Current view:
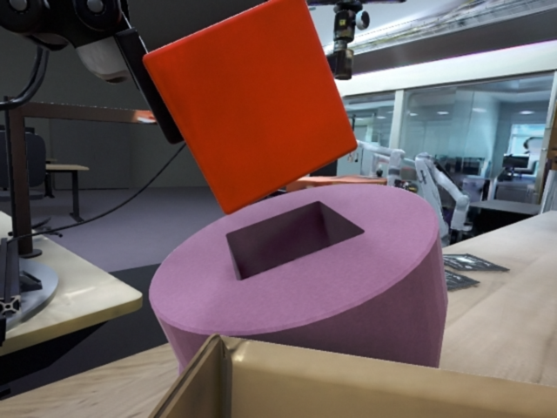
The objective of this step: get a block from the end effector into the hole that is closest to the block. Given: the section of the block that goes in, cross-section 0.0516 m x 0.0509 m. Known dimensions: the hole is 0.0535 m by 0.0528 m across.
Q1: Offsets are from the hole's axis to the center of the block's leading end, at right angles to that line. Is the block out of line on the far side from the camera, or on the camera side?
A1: On the camera side, 6 mm.

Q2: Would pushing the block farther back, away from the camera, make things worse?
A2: No

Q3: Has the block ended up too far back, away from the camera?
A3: No

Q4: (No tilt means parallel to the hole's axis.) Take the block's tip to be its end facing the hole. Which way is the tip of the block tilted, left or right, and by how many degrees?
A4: Right, 8.5 degrees

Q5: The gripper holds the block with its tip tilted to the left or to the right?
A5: The tip is tilted to the right.

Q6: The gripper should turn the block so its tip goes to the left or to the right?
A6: So the tip goes to the left.

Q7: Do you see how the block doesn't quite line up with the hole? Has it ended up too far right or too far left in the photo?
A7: It's ended up too far right.

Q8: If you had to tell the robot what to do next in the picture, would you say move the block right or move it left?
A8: I'd say move it left.
